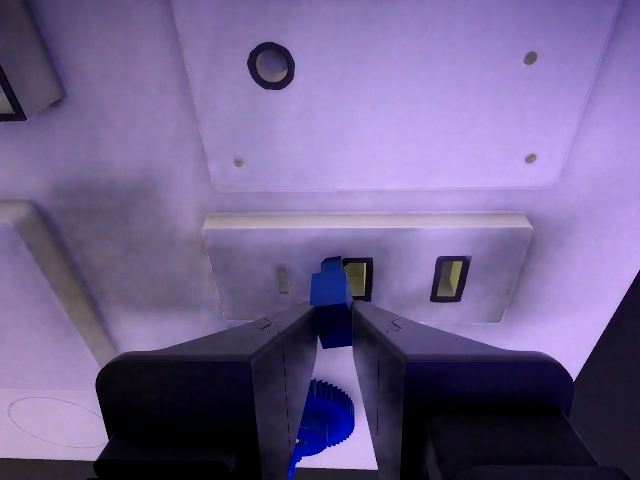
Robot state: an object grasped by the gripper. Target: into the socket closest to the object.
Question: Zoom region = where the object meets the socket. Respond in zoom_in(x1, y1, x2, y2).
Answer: zoom_in(270, 200, 420, 350)
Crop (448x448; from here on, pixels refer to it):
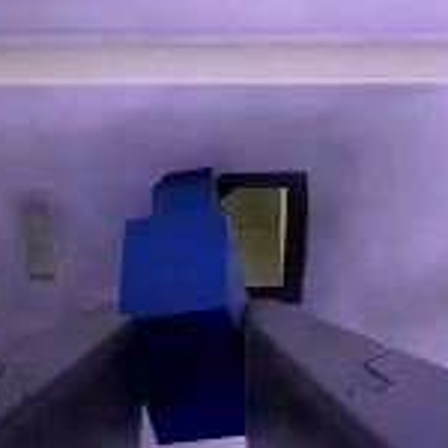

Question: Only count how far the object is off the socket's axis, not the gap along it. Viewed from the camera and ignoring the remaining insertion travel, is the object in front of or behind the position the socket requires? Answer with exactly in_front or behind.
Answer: in_front

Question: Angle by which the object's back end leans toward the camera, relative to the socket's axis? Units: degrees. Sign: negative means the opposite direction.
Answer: 2

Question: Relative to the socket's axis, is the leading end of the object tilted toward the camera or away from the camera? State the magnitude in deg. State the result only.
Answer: Away, 2°

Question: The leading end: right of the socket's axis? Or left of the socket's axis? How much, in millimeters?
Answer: Left, 6.9 mm

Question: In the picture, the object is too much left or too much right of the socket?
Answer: Too much left

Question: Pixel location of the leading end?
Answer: (192,220)

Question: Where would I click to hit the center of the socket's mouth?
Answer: (246,241)

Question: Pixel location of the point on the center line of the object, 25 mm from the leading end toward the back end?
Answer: (191,368)

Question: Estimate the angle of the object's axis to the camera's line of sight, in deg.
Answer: 41°

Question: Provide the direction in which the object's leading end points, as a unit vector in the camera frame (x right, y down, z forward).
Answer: [0.03, -0.59, 0.80]

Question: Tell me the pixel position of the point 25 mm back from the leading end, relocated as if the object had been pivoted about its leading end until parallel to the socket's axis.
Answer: (188,372)

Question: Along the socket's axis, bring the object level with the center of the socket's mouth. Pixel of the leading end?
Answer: (193,215)
